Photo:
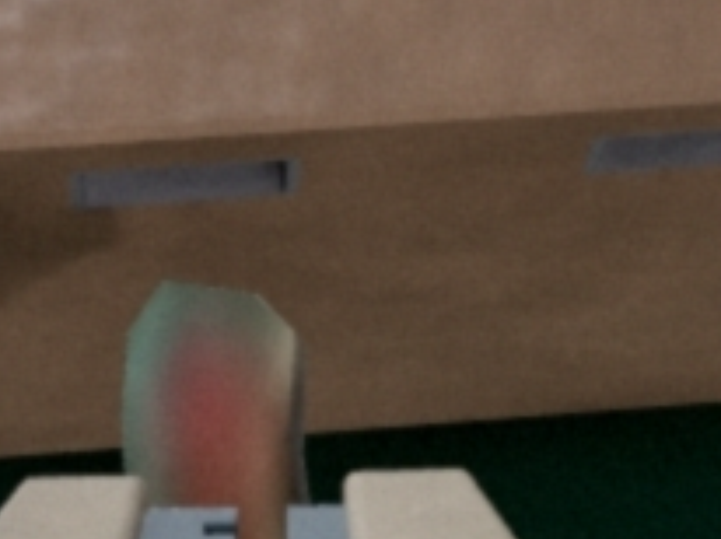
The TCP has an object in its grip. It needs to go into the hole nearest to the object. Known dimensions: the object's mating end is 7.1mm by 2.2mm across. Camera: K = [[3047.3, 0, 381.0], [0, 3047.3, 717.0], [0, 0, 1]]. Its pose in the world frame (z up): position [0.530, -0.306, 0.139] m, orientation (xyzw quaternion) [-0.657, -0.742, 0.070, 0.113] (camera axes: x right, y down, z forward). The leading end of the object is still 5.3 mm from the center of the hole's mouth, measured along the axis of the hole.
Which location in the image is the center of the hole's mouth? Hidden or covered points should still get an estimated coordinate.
(184, 183)

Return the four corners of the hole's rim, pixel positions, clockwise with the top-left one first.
(81, 174), (289, 160), (285, 193), (82, 207)

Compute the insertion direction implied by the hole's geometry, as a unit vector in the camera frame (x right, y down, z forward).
[-0.11, -0.96, 0.24]

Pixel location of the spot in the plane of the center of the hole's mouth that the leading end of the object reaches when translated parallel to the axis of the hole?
(189, 153)

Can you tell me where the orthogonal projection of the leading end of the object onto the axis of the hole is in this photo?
(197, 310)

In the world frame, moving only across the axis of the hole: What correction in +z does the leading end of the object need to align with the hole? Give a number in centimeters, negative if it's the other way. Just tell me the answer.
-0.27

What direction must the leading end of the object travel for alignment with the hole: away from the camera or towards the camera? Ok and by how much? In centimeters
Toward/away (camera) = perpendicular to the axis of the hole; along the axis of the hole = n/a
away, 0.27 cm

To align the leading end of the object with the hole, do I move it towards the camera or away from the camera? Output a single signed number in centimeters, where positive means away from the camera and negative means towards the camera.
0.27

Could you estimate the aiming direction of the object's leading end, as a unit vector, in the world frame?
[-0.98, -0.20, 0.01]

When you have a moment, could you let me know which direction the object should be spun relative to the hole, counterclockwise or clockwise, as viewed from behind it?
Clockwise

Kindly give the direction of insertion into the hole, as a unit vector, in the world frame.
[-0.98, -0.22, 0.00]

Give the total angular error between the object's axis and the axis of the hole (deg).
1 deg
